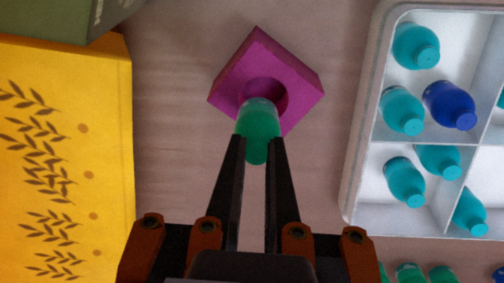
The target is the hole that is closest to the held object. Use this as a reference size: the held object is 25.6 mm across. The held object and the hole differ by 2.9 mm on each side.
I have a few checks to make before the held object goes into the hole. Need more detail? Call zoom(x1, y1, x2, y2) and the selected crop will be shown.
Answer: zoom(190, 70, 310, 190)
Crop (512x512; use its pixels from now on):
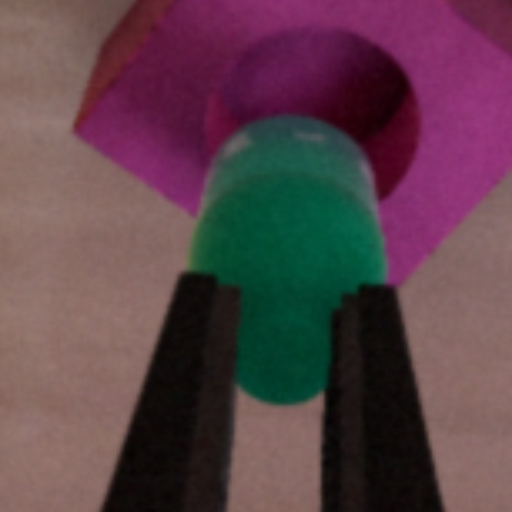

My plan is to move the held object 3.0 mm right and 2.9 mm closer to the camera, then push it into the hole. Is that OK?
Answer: Not yet. Swing the held object's tail end 4 deg closer to the camera, pivoting on its leading end. Then make that move, and push it straight in.

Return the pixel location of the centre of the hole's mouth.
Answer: (312, 128)

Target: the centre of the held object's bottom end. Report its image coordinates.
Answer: (290, 188)

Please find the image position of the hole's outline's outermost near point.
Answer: (315, 25)

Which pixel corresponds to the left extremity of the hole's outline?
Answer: (204, 126)

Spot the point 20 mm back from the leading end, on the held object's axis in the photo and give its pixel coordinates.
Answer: (286, 266)

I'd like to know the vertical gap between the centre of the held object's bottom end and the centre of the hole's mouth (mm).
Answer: 14.0

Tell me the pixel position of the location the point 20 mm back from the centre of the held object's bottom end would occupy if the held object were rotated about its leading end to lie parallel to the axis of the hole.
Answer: (287, 256)

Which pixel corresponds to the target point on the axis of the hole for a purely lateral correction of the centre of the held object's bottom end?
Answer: (312, 169)

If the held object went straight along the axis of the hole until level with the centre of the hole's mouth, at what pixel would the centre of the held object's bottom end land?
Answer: (291, 146)
